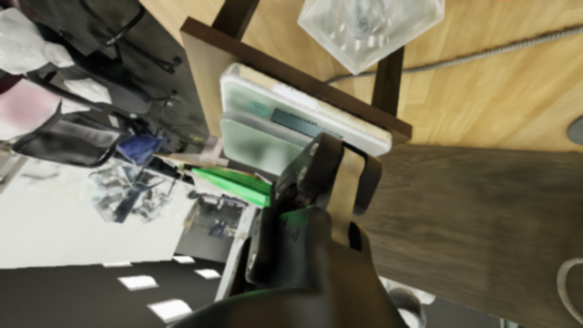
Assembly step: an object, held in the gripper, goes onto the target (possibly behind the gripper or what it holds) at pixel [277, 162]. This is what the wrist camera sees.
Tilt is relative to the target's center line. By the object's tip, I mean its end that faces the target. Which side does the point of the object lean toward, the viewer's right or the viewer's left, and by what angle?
The viewer's right, 6°
